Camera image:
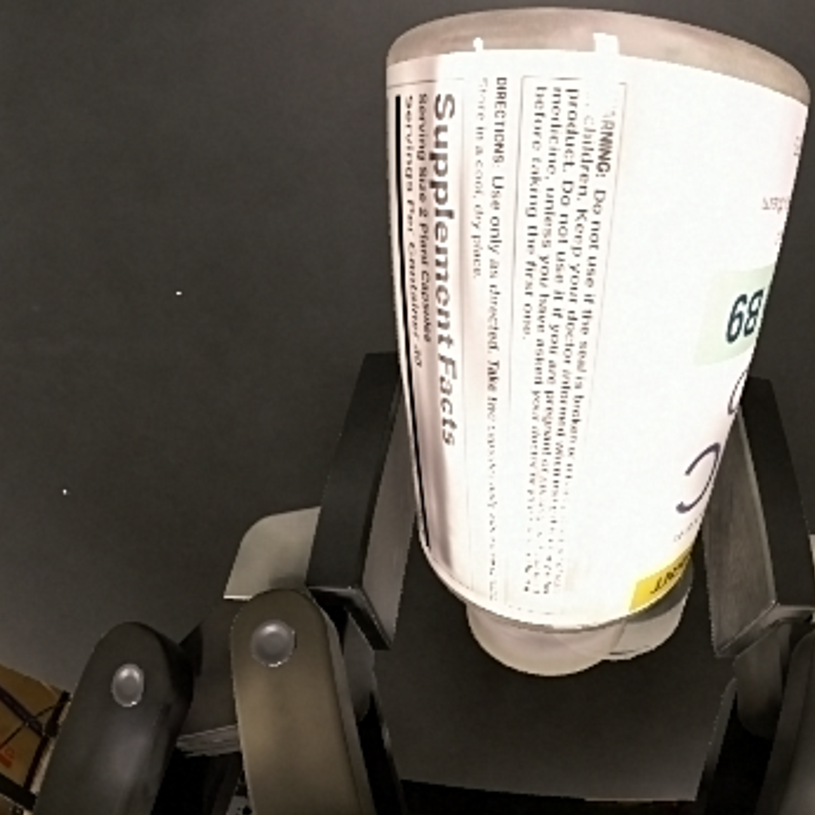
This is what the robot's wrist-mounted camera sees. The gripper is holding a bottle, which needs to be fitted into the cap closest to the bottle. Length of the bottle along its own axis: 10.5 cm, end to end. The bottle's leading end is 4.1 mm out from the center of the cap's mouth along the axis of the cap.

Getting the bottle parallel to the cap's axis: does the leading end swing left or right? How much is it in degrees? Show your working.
Leading end at (547, 606)
50 mm back along its center line: (566, 407)
If it were straight, that would be at (546, 403)
The difference has a component of 20.2 px right
At about 6.33 px/mm, that's 20.2 / 6.33 = 3.2 mm
Its back end leans asin(3.2 / 50) = 4° that way, so its leading end points left
Answer: 4° right
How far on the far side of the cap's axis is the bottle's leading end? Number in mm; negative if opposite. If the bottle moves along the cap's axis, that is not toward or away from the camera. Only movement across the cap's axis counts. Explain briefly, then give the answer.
Leading end at (547, 606), cap at (614, 560)
Gap along the axis ≈ 4.1 mm
Pushed straight in, it lands at (547, 618)
Its miss has a component of 62.3 px towards the camera
Scale that way ≈ 3.17 px/mm
Offset = 62.3 / 3.17 = 19.7 mm
Answer: -19.7
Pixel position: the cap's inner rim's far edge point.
(614, 513)
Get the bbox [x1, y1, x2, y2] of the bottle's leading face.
[467, 549, 626, 675]
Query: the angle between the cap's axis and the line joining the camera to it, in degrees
45
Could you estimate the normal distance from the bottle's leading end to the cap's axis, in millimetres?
24.6
